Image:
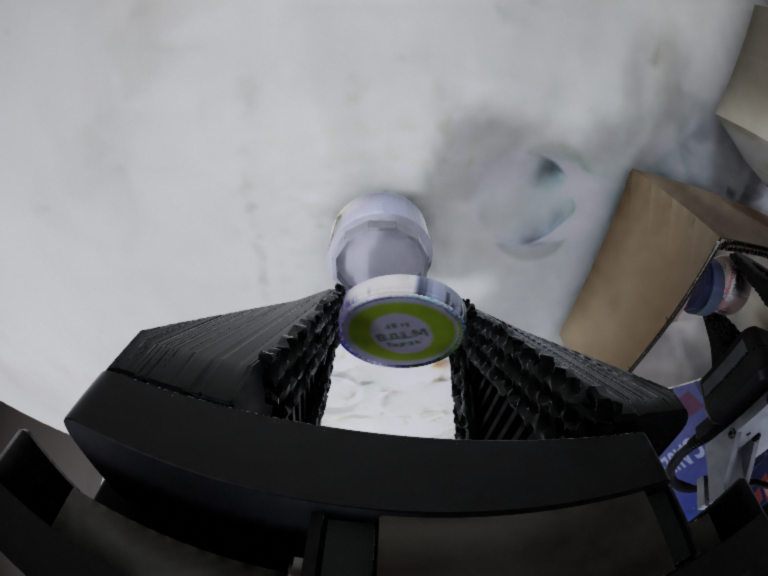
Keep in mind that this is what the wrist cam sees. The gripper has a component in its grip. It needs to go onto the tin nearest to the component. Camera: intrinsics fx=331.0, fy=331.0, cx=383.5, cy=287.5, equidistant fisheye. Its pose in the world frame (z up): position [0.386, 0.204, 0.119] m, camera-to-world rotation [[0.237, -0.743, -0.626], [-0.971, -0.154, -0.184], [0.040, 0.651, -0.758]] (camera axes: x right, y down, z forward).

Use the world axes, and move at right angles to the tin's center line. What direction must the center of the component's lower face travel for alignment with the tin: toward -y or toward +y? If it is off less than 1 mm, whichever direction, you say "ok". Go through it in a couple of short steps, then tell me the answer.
Move to the right ≈ -5.5 mm, along [0.31, -0.95, 0.00]
Move further from the camera ≈ -4.1 mm, along [-0.95, -0.31, 0.00]
y: -5.5 × -0.95 + -4.1 × -0.31 = 6.5 mm
=> +y
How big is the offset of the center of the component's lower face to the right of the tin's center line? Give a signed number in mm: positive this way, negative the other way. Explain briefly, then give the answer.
Leading end at (401, 319), tin at (380, 269)
Gap along the axis ≈ 21.7 mm
Pushed straight on, it lands at (396, 276)
Its miss has a component of 15.3 px to the right
Scale that way ≈ 2.76 px/mm
Offset = 15.3 / 2.76 = 5.5 mm
=> 5.5
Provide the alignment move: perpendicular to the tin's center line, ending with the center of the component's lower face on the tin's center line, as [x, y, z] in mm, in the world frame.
[2.2, 6.5, 0.0]
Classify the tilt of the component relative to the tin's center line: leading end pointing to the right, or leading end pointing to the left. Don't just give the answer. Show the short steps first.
Leading end at (401, 319)
10 mm back along its center line: (399, 346)
If it were straight, that would be at (403, 343)
The difference has a component of 4.4 px to the left
At about 3.35 px/mm, that's 4.4 / 3.35 = 1.3 mm
Its rear end leans asin(1.3 / 10) = 7° that way, so its leading end points to the right
=> right
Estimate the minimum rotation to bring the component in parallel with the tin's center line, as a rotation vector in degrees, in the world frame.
[5, 8, 0]
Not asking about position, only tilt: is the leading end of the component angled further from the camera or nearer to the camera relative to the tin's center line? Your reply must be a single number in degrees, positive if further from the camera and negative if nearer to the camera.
-6
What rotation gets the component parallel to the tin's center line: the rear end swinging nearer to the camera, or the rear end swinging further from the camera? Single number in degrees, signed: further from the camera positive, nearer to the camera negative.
-6
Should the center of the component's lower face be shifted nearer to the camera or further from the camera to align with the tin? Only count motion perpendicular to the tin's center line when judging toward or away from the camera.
nearer
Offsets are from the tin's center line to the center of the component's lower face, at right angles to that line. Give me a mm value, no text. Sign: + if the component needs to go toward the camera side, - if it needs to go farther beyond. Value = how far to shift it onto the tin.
4.1
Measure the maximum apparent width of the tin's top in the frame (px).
97
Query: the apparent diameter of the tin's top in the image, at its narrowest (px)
77
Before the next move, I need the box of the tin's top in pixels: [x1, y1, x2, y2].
[332, 227, 428, 304]
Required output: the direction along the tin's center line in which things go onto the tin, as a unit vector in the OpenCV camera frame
[-0.04, -0.65, 0.76]
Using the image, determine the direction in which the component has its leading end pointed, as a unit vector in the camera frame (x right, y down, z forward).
[0.08, -0.73, 0.68]
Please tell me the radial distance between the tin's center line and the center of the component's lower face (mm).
6.9
